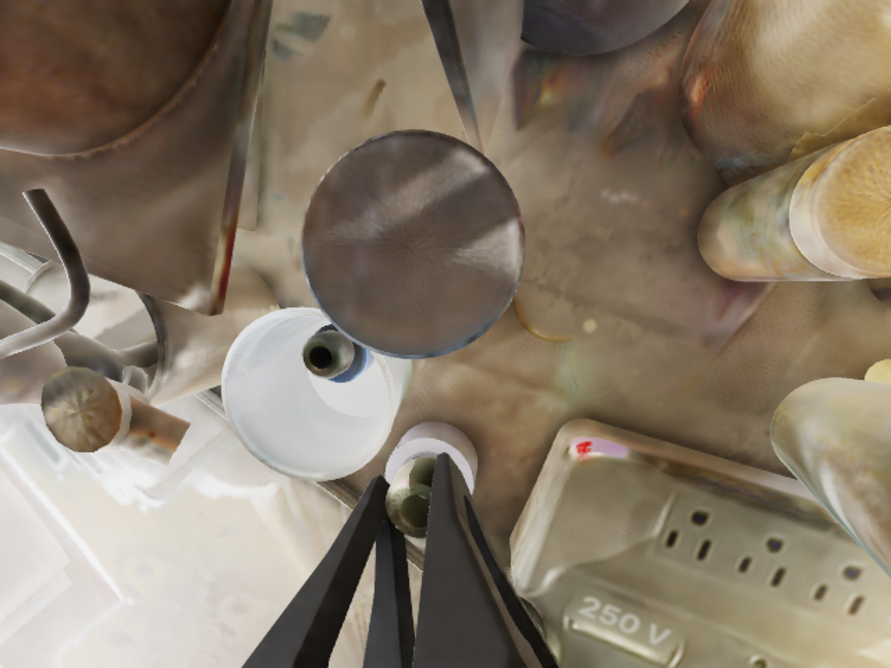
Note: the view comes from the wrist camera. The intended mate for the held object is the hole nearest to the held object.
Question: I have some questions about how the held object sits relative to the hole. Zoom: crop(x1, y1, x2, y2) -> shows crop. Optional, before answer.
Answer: crop(320, 340, 530, 550)
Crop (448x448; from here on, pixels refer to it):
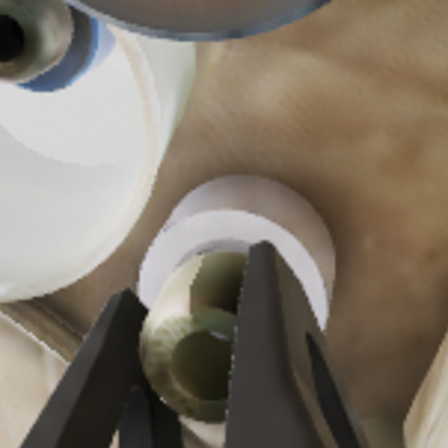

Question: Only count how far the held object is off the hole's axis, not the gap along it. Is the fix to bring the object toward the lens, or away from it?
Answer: Away from the lens, 16 mm.

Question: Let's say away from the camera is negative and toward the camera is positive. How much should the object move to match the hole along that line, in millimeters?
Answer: -16 mm

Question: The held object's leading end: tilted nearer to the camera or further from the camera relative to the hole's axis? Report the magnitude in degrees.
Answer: 0°

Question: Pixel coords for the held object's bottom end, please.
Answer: (228, 308)

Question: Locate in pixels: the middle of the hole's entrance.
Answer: (231, 300)

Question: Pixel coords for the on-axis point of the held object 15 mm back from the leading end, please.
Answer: (210, 358)

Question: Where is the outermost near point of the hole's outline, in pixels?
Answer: (251, 249)

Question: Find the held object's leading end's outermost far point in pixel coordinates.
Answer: (207, 363)

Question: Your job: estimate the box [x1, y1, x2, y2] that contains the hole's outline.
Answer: [174, 244, 289, 355]

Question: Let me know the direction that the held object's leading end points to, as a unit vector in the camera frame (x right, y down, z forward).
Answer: [0.14, -0.15, 0.98]

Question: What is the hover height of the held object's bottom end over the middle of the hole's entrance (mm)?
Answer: 29 mm

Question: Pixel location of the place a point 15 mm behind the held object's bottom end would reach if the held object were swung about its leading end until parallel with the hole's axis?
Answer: (209, 357)

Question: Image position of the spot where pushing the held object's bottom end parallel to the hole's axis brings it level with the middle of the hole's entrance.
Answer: (256, 237)
